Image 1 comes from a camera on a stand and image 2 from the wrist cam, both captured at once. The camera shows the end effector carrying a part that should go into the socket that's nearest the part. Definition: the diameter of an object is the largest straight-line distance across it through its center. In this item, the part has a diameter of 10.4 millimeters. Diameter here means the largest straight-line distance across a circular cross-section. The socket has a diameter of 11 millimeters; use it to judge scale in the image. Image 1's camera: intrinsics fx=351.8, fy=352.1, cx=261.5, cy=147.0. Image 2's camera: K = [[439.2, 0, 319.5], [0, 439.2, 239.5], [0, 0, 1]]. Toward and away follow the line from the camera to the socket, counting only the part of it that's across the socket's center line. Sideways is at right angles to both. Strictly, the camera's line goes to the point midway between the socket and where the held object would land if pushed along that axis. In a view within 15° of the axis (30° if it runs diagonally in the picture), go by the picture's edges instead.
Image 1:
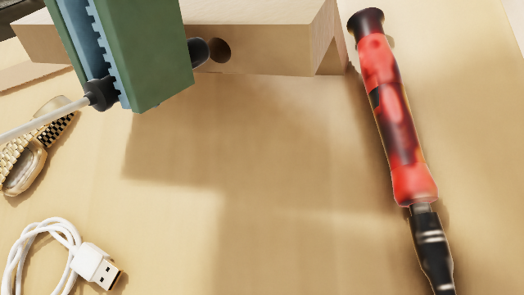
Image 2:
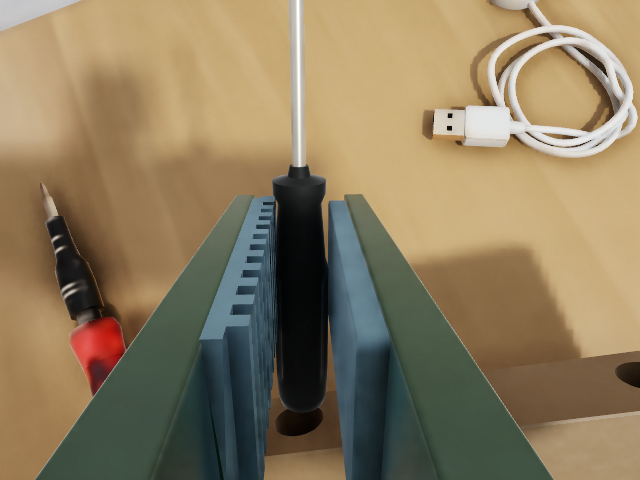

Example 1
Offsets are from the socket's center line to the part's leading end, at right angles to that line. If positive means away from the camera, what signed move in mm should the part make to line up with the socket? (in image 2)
+4.5 mm

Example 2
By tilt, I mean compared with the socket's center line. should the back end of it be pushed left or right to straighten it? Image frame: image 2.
left

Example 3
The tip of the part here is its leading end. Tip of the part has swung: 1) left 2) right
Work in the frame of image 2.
1

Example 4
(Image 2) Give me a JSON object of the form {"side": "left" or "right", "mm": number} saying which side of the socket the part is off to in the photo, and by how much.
{"side": "right", "mm": 1.6}

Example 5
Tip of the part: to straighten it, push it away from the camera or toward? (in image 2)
Toward
